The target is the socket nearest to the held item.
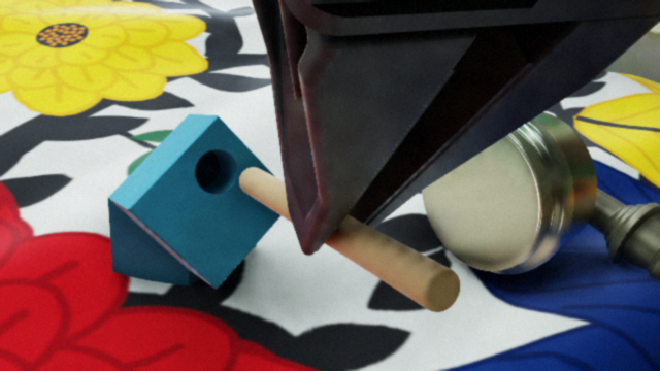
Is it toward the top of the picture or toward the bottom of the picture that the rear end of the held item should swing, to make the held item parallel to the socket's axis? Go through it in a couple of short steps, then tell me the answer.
Leading end at (251, 180)
50 mm back along its center line: (334, 228)
If it were straight, that would be at (340, 203)
The difference has a component of 25.8 px toward the bottom of the picture
At about 4.63 px/mm, that's 25.8 / 4.63 = 5.6 mm
Its rear end leans asin(5.6 / 50) = 6° that way, so its leading end points toward the top of the picture
Answer: up
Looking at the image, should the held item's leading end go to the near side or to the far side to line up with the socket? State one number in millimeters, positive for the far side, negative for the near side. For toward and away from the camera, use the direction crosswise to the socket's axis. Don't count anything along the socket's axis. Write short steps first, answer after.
Leading end at (251, 180), socket at (216, 171)
Gap along the axis ≈ 1.9 mm
Pushed straight in, it lands at (248, 179)
Its miss has a component of 32.8 px to the far side
Scale that way ≈ 3.36 px/mm
Offset = 32.8 / 3.36 = 9.8 mm
Answer: -9.8
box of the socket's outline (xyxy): [195, 149, 237, 194]
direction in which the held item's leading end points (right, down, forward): [-0.46, -0.21, 0.86]
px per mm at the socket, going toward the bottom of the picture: 3.6
